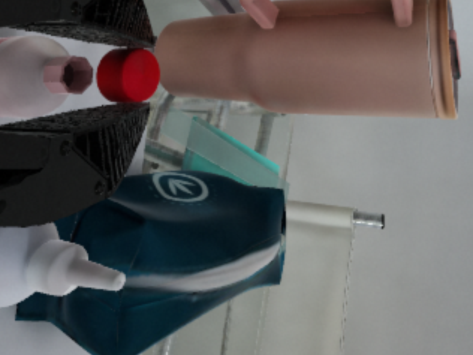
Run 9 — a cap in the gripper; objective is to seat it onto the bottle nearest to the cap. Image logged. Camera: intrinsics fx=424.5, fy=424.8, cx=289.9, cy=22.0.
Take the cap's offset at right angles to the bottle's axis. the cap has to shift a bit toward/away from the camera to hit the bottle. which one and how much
away, 2.1 mm
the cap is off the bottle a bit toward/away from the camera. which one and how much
toward, 2.1 mm
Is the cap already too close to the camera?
Yes
